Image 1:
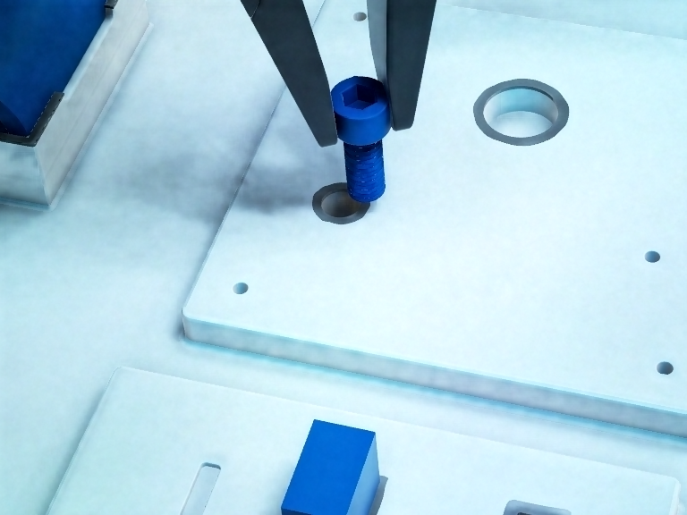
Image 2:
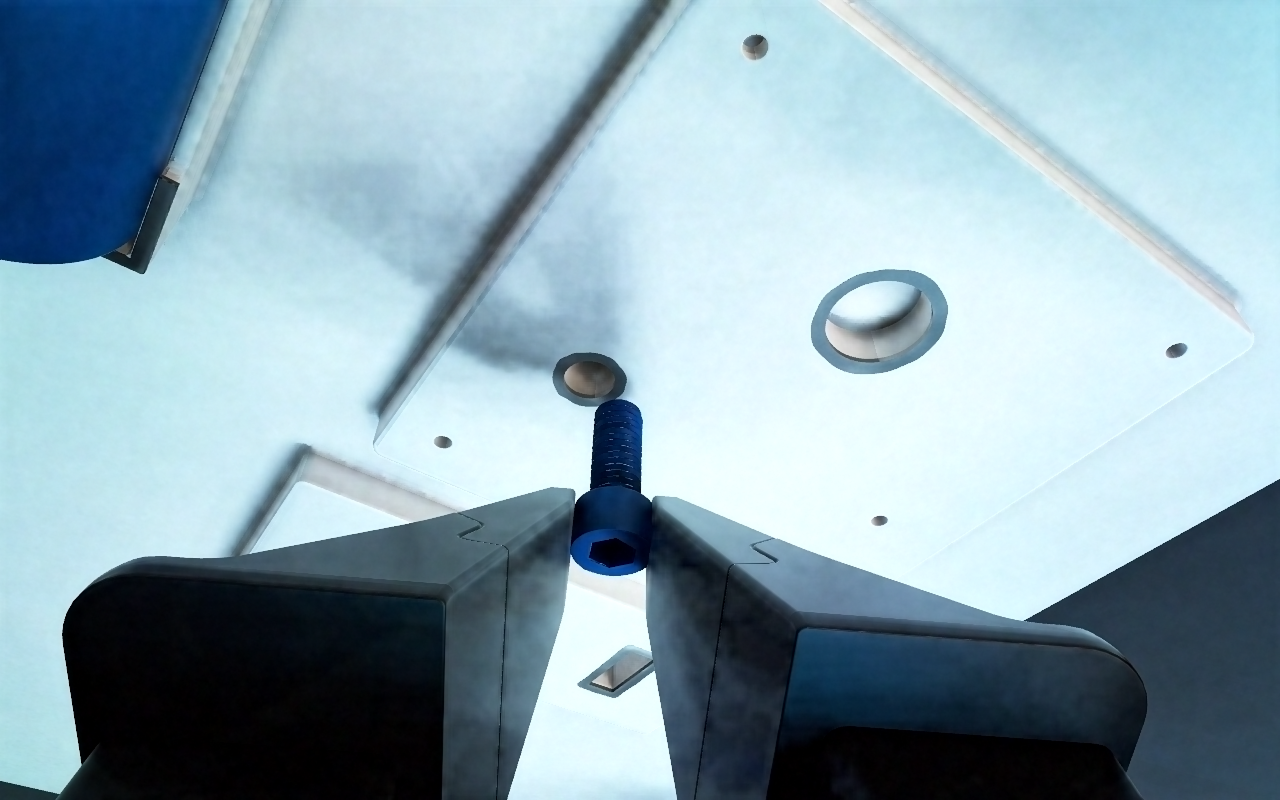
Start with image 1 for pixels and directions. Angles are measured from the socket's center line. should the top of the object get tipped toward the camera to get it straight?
no
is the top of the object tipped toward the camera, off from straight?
yes
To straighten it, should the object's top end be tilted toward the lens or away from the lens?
Away from the lens, 3 degrees.
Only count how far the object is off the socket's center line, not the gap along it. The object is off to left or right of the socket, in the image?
Right
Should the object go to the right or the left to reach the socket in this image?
The left
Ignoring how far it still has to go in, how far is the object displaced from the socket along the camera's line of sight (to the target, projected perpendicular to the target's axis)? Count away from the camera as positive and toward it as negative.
-1.8 mm
